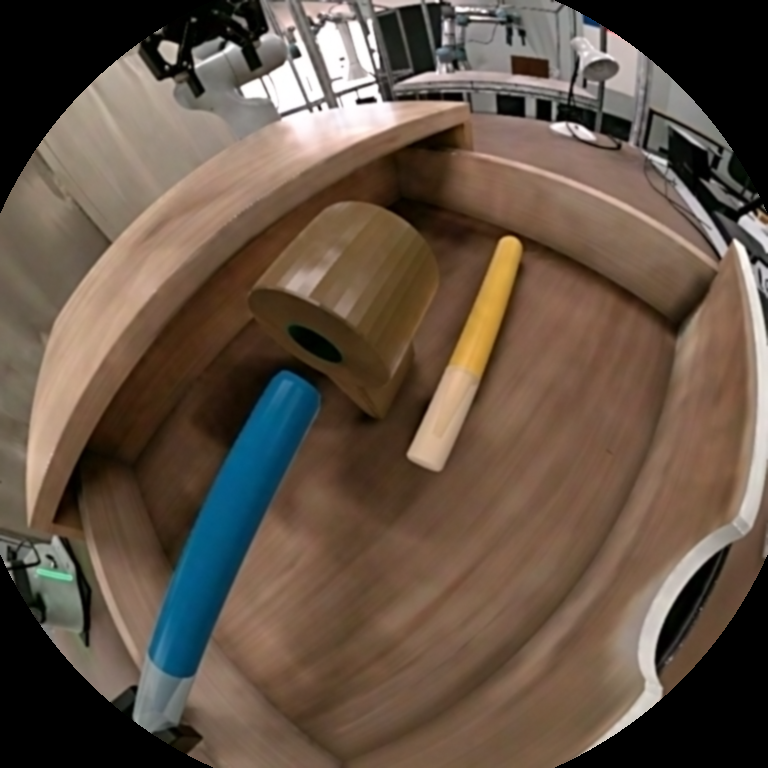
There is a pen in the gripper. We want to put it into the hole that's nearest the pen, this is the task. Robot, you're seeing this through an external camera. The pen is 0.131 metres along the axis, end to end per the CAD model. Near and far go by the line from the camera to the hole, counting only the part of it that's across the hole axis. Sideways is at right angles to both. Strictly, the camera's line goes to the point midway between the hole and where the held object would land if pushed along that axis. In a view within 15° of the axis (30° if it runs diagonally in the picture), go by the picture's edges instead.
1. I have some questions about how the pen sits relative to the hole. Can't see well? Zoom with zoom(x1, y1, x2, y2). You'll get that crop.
zoom(70, 250, 440, 620)
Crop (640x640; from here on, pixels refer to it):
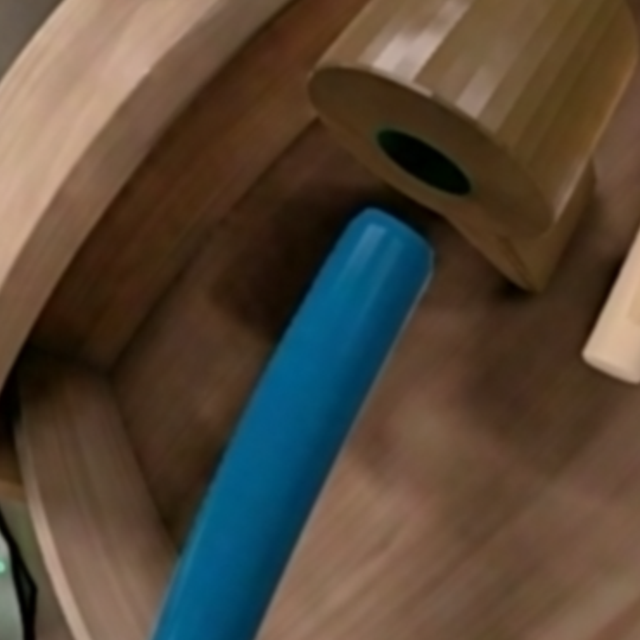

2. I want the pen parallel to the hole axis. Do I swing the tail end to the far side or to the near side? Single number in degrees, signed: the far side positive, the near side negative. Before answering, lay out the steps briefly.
If it were straight, the pen would be seen about 80° from end-on
It's seen about 73° from end-on
Its tail end leans 80 - 73 = 7° to the near side, so its leading end points to the far side
Final answer: 7
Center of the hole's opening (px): (422, 163)
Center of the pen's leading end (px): (399, 230)
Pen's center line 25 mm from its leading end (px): (319, 373)
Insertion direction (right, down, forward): [0.44, -0.84, 0.31]
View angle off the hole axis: 72°
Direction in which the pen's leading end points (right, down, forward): [0.39, -0.82, 0.42]
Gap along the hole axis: 11.2 mm
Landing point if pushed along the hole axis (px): (435, 171)
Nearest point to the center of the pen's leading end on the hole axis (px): (386, 222)
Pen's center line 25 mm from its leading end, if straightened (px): (320, 372)
